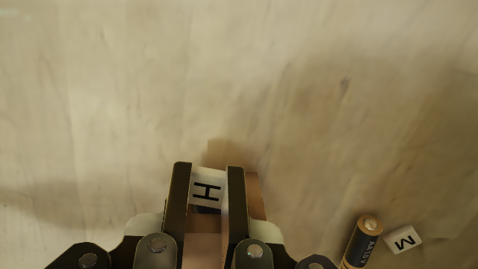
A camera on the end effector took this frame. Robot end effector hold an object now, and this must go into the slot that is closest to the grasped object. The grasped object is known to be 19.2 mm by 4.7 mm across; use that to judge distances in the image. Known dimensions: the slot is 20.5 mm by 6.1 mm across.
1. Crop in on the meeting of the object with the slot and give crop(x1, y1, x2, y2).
crop(140, 119, 290, 269)
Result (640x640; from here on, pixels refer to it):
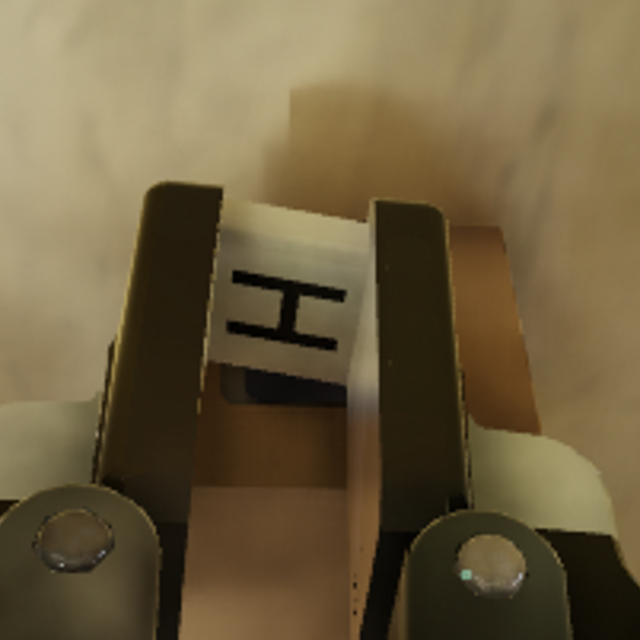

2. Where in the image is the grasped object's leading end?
(278, 360)

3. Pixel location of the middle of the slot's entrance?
(342, 379)

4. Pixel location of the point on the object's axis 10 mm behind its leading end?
(288, 292)

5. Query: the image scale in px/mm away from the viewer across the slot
7.2

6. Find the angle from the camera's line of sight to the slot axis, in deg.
42

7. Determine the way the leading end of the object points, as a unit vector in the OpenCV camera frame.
[-0.15, 0.79, 0.60]

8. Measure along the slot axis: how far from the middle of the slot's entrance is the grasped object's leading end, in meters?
0.0024 m

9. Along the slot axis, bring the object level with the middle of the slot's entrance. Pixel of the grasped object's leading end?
(276, 375)

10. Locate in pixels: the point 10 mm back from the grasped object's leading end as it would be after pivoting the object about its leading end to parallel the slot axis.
(288, 291)

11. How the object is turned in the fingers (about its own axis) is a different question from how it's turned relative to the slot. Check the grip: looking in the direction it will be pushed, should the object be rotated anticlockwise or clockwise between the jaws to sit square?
It should be rotated anticlockwise between the jaws.

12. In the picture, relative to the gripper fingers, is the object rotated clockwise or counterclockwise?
It's rotated clockwise.

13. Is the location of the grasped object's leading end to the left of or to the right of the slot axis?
left

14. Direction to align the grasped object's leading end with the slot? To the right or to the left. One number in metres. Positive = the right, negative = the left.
0.0069

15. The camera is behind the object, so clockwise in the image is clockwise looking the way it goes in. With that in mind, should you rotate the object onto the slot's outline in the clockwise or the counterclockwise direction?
Rotate it in the counterclockwise direction.

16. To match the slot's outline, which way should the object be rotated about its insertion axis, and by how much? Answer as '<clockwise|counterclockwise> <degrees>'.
counterclockwise 11

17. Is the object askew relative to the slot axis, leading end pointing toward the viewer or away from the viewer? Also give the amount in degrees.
1° away

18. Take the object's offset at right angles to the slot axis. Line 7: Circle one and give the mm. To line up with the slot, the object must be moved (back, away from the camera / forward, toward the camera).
Back, away from the camera, 0.8 mm

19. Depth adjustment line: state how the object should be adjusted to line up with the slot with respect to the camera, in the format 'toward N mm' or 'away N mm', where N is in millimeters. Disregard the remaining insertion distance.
away 0.8 mm
